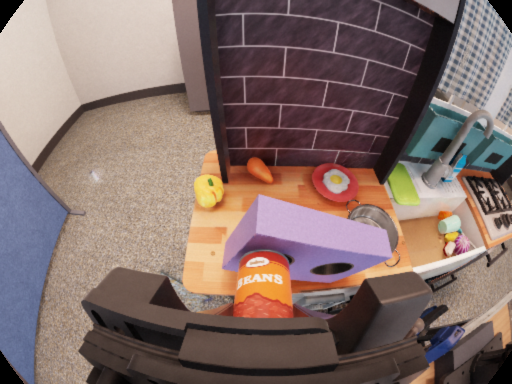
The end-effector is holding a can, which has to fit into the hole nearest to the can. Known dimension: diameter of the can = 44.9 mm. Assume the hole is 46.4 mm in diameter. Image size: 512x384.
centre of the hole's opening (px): x=268, y=260
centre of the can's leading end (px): x=264, y=265
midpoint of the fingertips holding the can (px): x=262, y=308
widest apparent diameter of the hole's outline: 48 px
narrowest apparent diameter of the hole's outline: 15 px
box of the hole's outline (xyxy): [244, 252, 292, 267]
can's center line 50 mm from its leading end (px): x=262, y=316
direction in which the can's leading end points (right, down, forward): [0.04, -0.50, 0.86]
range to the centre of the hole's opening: 20.5 cm
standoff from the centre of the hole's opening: 9.8 mm
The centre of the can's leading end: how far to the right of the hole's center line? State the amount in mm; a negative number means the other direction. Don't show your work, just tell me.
-3.7
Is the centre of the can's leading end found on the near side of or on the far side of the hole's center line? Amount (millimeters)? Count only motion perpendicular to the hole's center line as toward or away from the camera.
Can't tell exactly from this view: somewhere between 18.0 mm to the near side and 4.0 mm to the near side. A closer look or another angle would help.
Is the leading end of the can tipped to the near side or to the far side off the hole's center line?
far side
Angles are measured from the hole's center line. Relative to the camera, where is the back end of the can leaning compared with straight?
Toward the camera
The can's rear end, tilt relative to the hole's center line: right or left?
right
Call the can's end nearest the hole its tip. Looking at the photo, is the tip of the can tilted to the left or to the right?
To the left.
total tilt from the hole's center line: 23°
